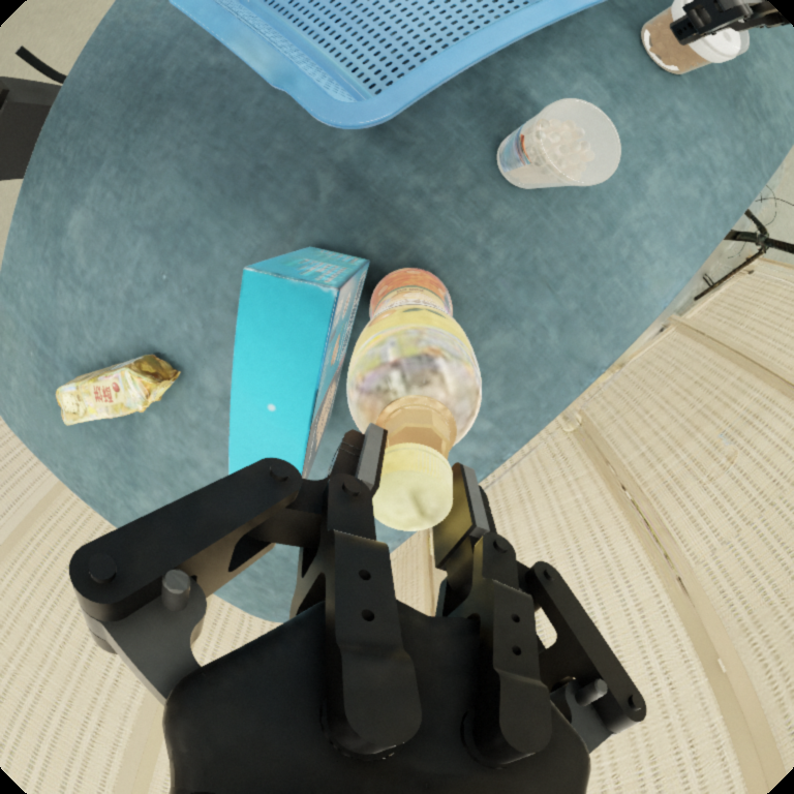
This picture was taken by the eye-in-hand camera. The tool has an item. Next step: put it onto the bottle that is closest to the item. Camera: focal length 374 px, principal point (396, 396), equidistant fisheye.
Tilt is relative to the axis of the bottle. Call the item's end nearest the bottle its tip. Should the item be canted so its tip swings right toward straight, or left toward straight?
Left
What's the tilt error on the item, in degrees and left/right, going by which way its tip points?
3° right
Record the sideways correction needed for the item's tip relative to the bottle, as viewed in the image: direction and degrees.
Left, 3°
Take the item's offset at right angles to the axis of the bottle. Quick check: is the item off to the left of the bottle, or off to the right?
It's off to the left.
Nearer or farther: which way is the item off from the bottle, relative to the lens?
Farther
